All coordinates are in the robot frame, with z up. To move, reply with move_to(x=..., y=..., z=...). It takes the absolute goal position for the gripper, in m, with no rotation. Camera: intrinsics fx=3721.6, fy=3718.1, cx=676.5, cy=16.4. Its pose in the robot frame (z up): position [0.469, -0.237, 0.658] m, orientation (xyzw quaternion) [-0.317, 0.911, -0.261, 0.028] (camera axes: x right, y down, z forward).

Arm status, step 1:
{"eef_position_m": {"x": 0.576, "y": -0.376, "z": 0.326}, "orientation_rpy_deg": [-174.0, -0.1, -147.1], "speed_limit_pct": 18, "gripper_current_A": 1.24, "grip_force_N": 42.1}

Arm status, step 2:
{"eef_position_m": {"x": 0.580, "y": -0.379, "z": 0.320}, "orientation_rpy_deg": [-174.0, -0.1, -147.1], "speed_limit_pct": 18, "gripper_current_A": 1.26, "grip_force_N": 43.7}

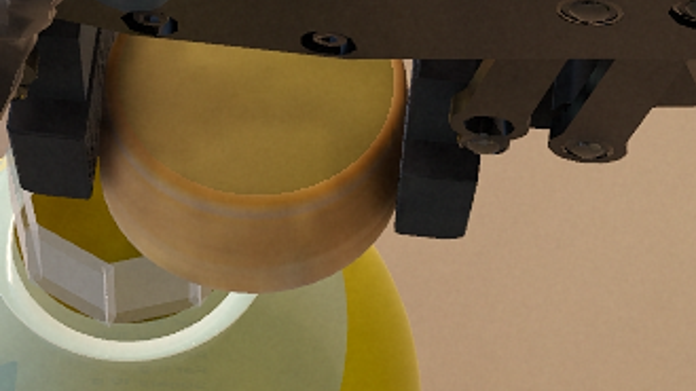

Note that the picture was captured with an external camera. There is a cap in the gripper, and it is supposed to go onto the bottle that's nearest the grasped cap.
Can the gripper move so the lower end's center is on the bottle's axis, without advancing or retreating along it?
move_to(x=0.592, y=-0.374, z=0.320)
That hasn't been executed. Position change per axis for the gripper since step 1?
{"x": 0.004, "y": -0.003, "z": -0.006}
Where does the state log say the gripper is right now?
{"x": 0.580, "y": -0.379, "z": 0.320}
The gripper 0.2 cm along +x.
move_to(x=0.582, y=-0.379, z=0.320)
